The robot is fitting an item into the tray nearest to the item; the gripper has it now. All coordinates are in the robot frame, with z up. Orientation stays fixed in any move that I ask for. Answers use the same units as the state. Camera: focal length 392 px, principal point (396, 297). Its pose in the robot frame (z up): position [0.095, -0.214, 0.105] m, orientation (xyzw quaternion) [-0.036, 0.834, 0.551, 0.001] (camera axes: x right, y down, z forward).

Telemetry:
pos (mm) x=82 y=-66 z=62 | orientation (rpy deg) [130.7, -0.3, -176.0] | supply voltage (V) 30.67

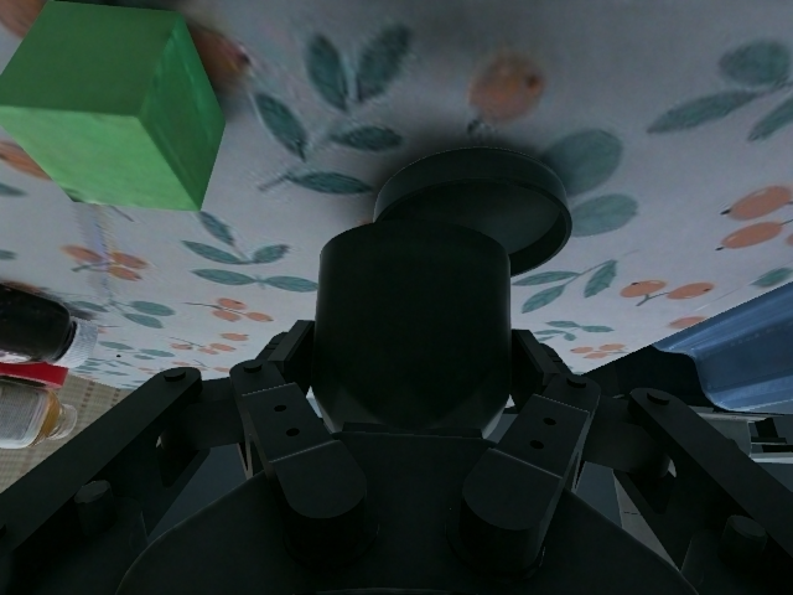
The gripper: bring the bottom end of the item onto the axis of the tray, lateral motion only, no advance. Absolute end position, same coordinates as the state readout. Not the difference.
x=59 y=-65 z=62

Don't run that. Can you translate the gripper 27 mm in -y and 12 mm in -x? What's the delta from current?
x=-12 y=-27 z=0

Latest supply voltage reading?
30.67 V
